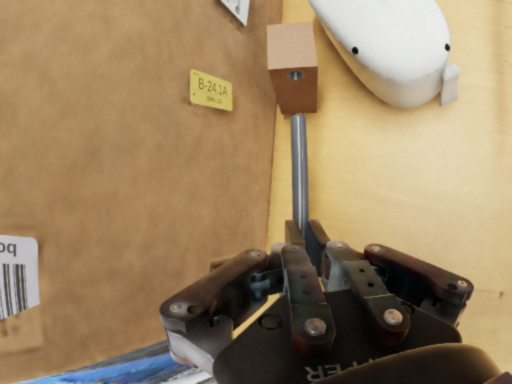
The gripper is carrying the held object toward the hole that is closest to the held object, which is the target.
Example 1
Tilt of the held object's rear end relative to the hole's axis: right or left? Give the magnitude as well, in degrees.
Right, 0.1 deg
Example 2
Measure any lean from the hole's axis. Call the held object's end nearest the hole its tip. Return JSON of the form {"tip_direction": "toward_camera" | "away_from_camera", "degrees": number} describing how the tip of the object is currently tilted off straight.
{"tip_direction": "toward_camera", "degrees": 1.9}
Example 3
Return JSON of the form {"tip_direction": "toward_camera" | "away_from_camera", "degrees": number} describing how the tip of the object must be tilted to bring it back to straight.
{"tip_direction": "away_from_camera", "degrees": 1.9}
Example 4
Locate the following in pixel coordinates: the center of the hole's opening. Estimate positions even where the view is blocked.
(295, 75)
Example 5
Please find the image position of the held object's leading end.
(297, 116)
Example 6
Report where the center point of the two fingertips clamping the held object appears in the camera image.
(300, 232)
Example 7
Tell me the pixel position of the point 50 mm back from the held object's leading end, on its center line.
(300, 187)
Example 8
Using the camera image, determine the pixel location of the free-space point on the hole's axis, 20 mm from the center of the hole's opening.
(296, 98)
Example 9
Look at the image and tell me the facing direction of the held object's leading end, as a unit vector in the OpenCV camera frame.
[-0.01, -1.00, 0.09]
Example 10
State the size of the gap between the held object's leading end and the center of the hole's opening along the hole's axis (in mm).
33.5 mm
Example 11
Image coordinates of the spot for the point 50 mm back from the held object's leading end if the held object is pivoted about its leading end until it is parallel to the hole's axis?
(300, 187)
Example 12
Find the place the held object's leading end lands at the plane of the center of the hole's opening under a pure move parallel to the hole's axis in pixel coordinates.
(295, 75)
